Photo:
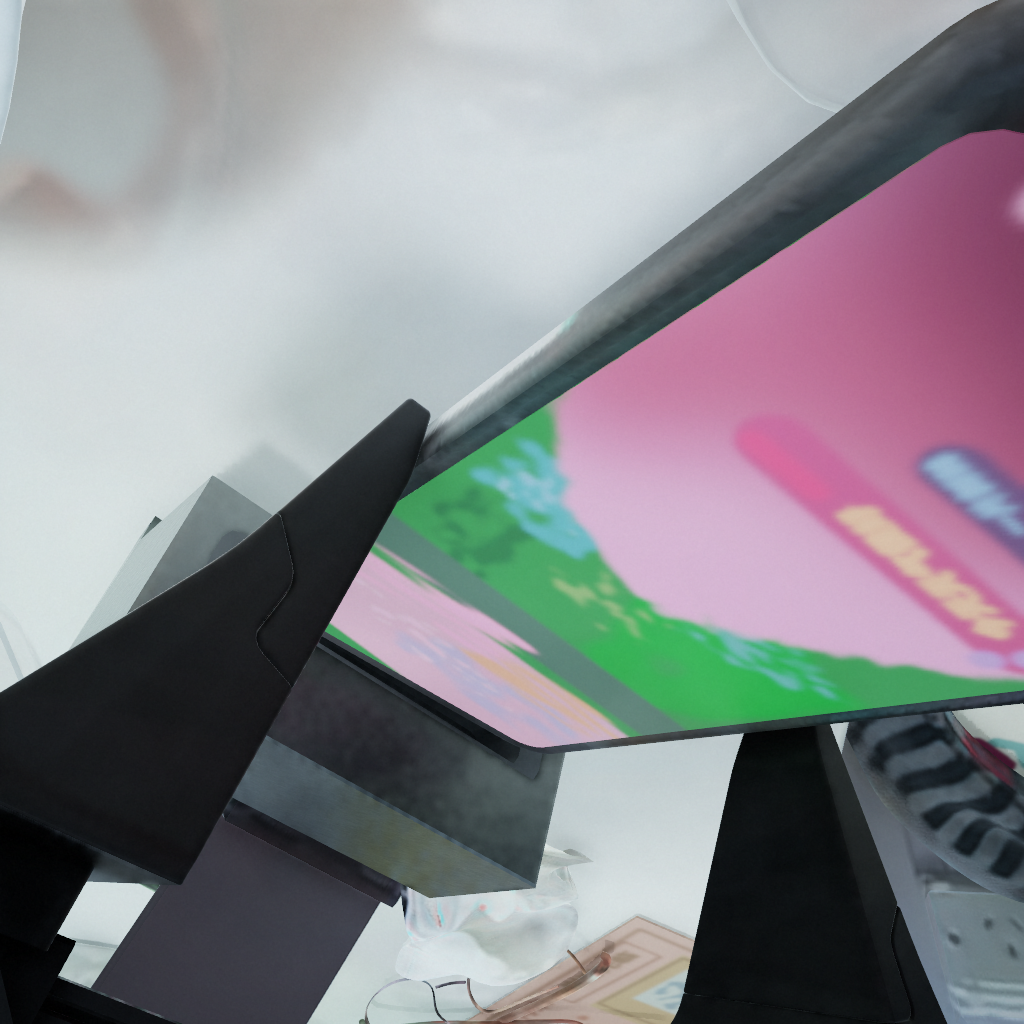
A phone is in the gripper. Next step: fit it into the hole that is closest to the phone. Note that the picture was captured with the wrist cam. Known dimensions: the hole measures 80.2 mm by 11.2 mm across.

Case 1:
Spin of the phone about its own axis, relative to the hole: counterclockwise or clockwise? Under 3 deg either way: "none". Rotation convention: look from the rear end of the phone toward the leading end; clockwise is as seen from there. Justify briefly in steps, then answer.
Across its leading end, its midline runs from x=394, y=679 to x=411, y=641
Matched to the hole, that would run from x=394, y=679 to x=411, y=641
So it's rolled about 0°
So: none
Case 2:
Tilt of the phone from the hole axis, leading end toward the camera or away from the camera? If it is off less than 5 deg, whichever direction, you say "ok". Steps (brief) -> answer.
If it were straight, the phone would be seen about 37° from end-on
It's seen about 27° from end-on
Its rear end leans 37 - 27 = 10° toward the camera, so its leading end points away from the camera
So: Away
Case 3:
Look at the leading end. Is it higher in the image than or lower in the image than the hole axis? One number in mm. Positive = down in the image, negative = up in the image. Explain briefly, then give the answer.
Leading end at x=403, y=660, hole at x=394, y=662
Gap along the axis ≈ 4.0 mm
Pushed straight in, it lands at x=393, y=664
Its miss has a component of 1.1 px down in the image
Scale that way ≈ 4.46 px/mm
Offset = 1.1 / 4.46 = 0.2 mm
So: 0.2
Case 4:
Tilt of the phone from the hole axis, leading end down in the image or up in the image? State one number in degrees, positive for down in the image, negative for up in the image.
-2
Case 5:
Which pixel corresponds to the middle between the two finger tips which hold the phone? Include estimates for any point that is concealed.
x=629, y=570
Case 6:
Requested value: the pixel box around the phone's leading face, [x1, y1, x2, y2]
[253, 560, 532, 750]
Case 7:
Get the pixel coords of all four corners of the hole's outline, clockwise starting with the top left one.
x=255, y=546, x=526, y=723, x=516, y=765, x=232, y=588
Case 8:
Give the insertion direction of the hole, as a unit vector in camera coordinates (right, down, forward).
[-0.65, 0.35, 0.68]
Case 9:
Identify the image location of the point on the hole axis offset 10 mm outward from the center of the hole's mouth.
x=419, y=651
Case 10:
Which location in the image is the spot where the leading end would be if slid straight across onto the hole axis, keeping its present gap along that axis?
x=404, y=658
